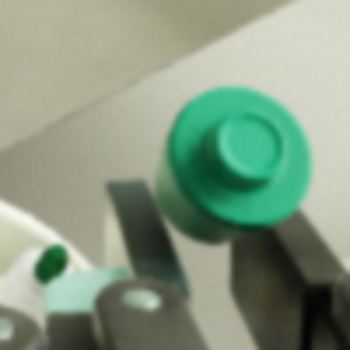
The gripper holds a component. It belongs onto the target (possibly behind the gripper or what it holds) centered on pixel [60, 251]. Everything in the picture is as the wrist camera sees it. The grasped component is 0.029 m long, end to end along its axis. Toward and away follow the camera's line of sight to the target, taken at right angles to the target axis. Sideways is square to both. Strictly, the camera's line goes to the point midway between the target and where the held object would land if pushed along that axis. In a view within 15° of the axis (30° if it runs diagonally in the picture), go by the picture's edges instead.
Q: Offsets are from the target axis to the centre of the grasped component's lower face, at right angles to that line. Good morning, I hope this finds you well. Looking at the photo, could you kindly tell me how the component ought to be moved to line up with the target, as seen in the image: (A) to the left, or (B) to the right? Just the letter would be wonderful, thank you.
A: A
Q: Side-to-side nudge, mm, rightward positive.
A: -12.2 mm
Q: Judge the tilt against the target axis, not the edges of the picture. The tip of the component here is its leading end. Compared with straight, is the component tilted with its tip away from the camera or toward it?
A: It's tilted with its tip away from the camera.
